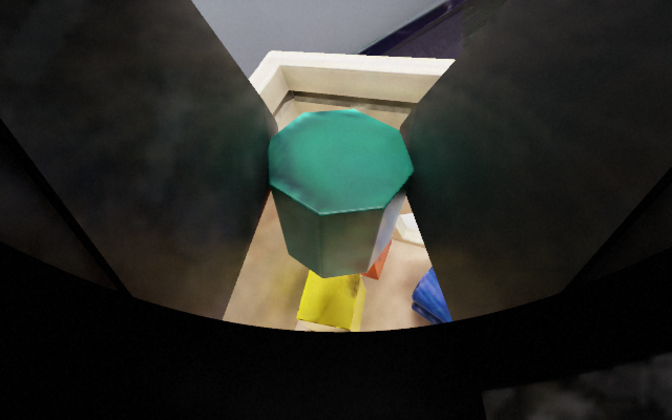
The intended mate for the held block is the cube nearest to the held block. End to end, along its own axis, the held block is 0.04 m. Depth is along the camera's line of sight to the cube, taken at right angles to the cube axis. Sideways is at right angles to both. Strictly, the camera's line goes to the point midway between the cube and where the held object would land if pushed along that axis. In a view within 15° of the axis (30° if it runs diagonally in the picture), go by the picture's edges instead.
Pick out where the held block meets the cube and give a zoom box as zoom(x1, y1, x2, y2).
zoom(230, 80, 530, 380)
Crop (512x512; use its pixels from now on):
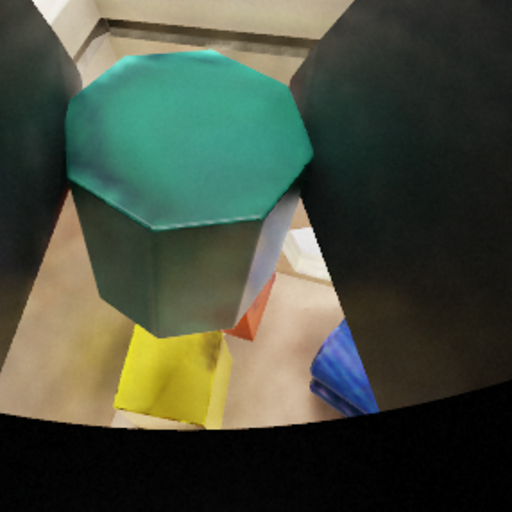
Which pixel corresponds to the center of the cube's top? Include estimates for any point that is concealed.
[168, 368]
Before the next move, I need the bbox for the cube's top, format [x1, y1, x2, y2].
[111, 317, 223, 427]
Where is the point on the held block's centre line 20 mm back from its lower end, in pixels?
[184, 201]
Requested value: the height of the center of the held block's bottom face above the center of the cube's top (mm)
59.3 mm
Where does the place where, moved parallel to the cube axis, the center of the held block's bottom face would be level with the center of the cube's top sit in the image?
[219, 345]
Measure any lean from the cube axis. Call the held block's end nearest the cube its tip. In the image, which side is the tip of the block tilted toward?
Left
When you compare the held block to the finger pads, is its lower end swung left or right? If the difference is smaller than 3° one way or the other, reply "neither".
neither
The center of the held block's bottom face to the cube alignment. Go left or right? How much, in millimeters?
left, 17.5 mm
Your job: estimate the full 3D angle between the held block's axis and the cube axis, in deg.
13°
